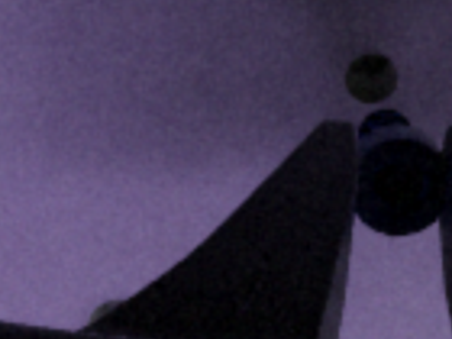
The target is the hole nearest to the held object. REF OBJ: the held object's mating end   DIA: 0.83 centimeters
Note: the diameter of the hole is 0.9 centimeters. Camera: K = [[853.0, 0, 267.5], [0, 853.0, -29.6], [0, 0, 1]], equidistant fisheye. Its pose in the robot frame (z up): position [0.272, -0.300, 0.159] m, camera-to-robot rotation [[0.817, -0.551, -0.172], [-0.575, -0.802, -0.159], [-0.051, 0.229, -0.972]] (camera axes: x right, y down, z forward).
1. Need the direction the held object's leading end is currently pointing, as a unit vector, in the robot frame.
[-0.08, -0.16, -0.98]

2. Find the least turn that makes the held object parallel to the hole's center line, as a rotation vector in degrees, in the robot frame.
[9, -4, 0]

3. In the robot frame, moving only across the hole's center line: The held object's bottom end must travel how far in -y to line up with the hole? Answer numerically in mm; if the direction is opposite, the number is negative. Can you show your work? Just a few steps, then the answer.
Move right ≈ -0.4 mm, along [0.92, -0.39, 0.00]
Move away from the camera ≈ -2.7 mm, along [-0.39, -0.92, 0.00]
y: -0.4 × -0.39 + -2.7 × -0.92 = 2.6 mm
Final answer: -2.6

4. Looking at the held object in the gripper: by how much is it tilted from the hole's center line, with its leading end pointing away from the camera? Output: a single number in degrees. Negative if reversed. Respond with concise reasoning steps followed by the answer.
If it were straight, the held object would be seen about 25° from end-on
It's seen about 14° from end-on
Its rear end leans 25 - 14 = 11° towards the camera, so its leading end points away from the camera
Final answer: 11

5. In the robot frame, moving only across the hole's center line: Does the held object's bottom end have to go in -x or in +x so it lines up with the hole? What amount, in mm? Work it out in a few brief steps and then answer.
Move right ≈ -0.4 mm, along [0.92, -0.39, 0.00]
Move away from the camera ≈ -2.7 mm, along [-0.39, -0.92, 0.00]
x: -0.4 × 0.92 + -2.7 × -0.39 = 0.7 mm
Final answer: 0.7 mm +x

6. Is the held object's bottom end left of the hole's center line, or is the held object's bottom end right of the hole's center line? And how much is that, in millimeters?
0.4 mm right

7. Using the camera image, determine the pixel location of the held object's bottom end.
(384, 133)

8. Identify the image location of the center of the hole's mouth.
(371, 78)

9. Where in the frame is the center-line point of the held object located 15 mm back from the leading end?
(390, 160)

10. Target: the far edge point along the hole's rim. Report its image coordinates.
(376, 102)

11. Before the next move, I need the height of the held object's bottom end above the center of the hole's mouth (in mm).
17.4

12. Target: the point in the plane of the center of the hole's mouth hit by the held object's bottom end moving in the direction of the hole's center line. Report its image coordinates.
(377, 92)
